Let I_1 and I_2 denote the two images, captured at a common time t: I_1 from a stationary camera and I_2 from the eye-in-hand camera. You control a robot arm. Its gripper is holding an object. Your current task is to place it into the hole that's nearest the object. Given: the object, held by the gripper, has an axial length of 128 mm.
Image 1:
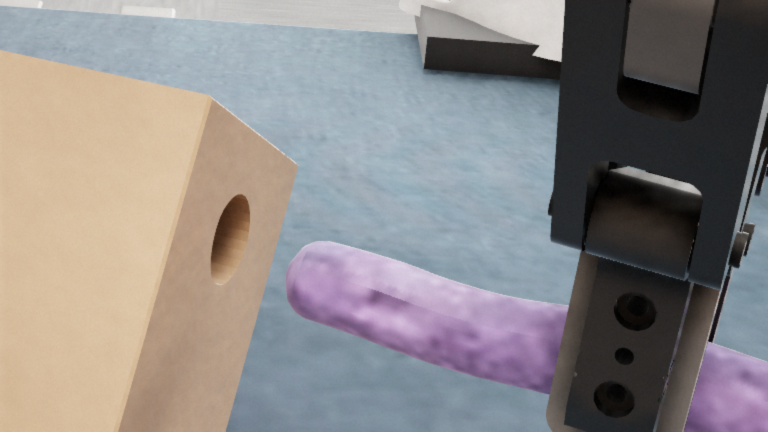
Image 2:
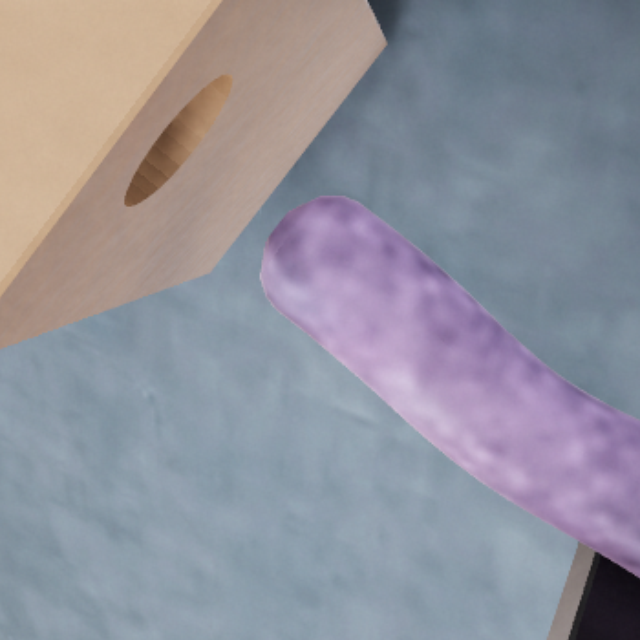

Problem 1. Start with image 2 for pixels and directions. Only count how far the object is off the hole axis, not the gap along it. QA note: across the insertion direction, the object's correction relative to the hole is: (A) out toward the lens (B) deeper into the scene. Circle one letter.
A
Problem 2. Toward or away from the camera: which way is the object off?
Away from the camera
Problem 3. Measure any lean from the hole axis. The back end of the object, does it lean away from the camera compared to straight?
Yes
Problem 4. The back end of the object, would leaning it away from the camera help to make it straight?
No
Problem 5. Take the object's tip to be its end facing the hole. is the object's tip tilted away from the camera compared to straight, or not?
no
